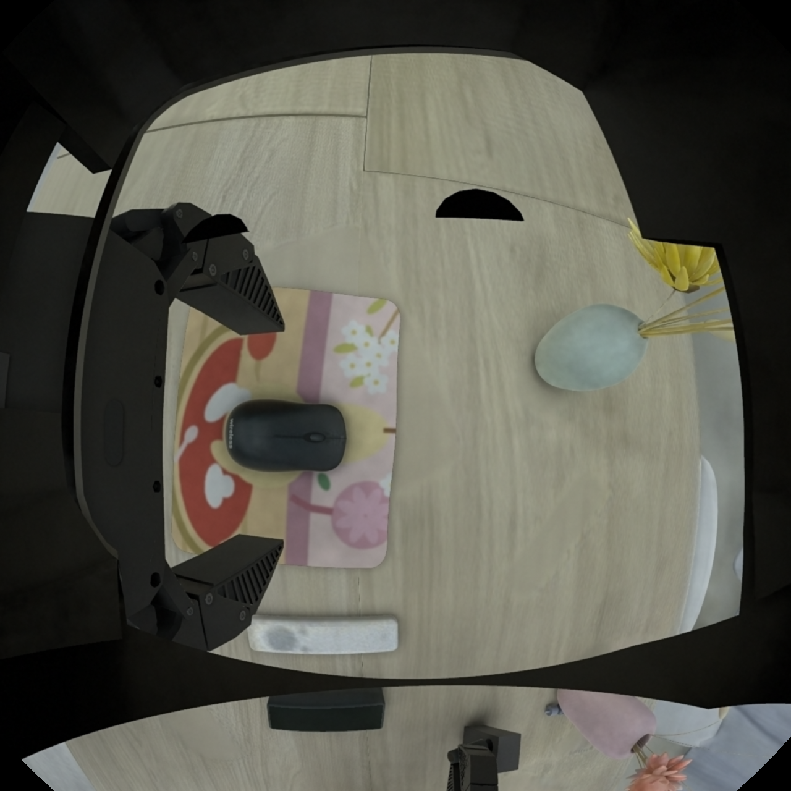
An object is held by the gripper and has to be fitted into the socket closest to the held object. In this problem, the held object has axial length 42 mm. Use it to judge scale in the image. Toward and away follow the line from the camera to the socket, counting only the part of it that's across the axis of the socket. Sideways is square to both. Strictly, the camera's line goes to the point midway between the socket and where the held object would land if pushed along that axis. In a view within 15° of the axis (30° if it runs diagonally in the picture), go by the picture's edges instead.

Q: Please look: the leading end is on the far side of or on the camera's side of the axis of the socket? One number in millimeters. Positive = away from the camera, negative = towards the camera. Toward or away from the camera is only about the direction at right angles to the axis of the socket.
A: -2.4
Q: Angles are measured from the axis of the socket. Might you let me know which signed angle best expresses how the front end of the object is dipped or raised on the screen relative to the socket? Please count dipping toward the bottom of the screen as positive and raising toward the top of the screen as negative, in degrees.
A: -11°
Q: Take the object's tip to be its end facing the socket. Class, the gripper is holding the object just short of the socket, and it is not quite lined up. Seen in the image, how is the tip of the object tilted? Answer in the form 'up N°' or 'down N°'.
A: up 11°
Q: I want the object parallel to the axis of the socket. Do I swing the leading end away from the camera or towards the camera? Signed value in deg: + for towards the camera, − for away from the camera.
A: 10
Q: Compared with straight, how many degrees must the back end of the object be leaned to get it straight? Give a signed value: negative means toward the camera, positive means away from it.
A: +10°
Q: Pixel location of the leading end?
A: [483, 746]
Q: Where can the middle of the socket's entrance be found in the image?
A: [488, 746]
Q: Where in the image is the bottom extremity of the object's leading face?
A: [485, 753]
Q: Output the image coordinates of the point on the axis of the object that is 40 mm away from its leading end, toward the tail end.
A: [452, 755]
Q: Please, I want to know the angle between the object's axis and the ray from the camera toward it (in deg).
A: 53°
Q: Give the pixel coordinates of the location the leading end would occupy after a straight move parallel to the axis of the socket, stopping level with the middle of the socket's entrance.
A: [489, 745]
